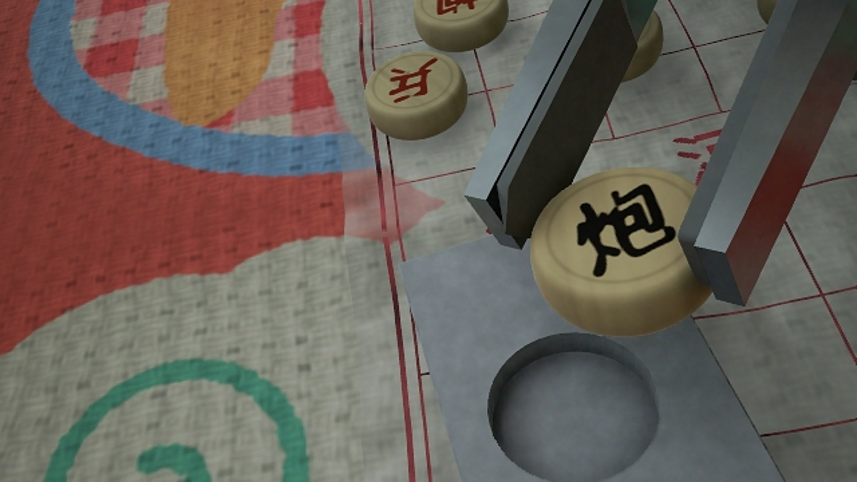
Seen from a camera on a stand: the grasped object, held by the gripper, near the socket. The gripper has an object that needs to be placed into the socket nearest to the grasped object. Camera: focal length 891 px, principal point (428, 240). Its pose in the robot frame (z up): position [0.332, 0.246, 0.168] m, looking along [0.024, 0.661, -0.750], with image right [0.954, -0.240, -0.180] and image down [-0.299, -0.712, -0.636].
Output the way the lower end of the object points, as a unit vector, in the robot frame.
[0.09, -0.11, -0.99]
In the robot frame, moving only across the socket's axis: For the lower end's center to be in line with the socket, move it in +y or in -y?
-y
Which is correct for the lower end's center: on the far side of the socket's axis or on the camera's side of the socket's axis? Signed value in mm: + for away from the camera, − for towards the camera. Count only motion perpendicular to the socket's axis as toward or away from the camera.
8.1
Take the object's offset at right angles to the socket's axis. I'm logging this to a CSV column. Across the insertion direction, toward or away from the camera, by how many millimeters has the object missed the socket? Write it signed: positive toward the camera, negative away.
-8.1
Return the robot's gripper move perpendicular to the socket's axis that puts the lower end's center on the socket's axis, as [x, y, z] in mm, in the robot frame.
[-12.8, -4.3, 0.0]
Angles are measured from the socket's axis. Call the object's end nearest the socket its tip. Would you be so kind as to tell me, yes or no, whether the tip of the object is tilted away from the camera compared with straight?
No
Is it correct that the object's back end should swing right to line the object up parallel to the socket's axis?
yes
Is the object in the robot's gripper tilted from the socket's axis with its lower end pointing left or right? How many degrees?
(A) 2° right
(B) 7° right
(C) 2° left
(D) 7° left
B
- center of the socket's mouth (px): (572, 403)
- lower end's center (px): (630, 273)
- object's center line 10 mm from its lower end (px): (620, 229)
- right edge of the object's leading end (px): (720, 261)
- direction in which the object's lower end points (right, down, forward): [0.29, 0.68, 0.67]
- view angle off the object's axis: 42°
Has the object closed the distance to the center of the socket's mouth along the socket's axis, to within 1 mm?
no
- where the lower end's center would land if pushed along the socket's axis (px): (631, 361)
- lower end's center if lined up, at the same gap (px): (562, 319)
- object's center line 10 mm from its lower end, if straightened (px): (629, 232)
